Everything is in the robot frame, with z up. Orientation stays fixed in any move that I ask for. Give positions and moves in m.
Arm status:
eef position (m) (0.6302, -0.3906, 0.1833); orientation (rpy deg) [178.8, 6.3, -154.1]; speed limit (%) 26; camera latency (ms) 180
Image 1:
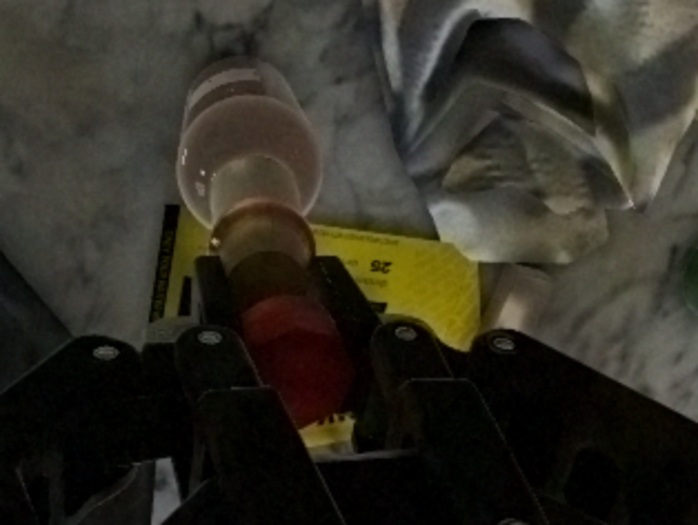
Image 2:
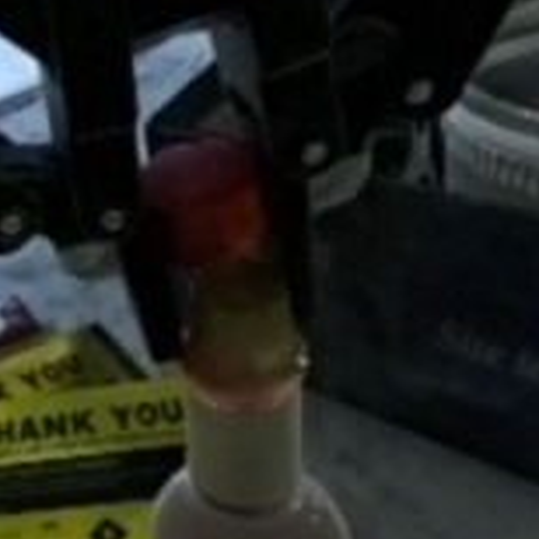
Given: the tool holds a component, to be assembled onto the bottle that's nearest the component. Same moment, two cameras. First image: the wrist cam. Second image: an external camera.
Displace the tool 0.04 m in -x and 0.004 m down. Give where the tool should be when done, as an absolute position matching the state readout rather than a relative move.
(0.5902, -0.3906, 0.1793)
